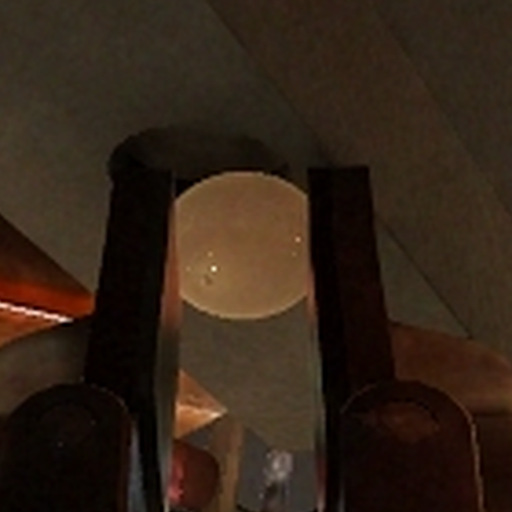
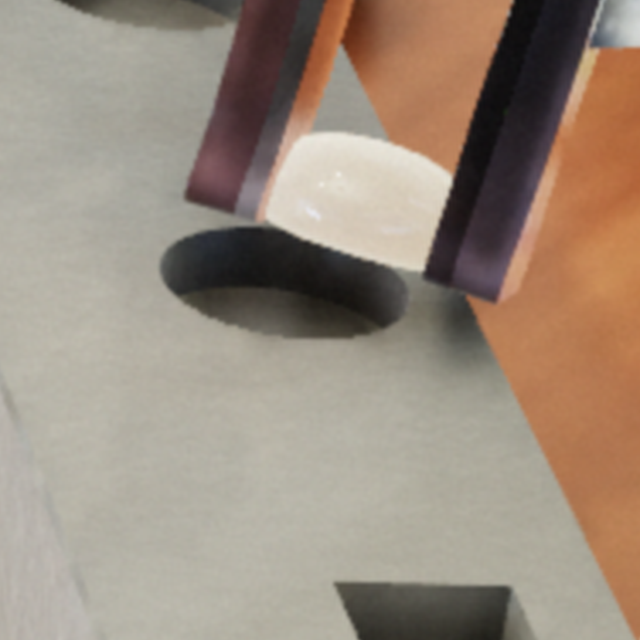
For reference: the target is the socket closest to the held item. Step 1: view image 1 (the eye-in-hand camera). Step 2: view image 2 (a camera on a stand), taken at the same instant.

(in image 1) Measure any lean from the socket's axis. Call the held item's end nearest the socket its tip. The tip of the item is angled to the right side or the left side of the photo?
It is angled to the left side.
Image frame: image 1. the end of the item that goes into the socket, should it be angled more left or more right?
right
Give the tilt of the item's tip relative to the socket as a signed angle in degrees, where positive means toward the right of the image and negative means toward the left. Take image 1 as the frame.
-2°
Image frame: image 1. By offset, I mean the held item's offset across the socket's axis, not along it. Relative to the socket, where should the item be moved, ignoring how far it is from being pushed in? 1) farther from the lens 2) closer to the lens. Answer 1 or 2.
2
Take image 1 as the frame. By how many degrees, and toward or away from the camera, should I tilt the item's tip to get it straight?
23 degrees, toward the camera.
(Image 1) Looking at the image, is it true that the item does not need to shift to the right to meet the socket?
Yes
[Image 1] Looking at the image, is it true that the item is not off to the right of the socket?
No
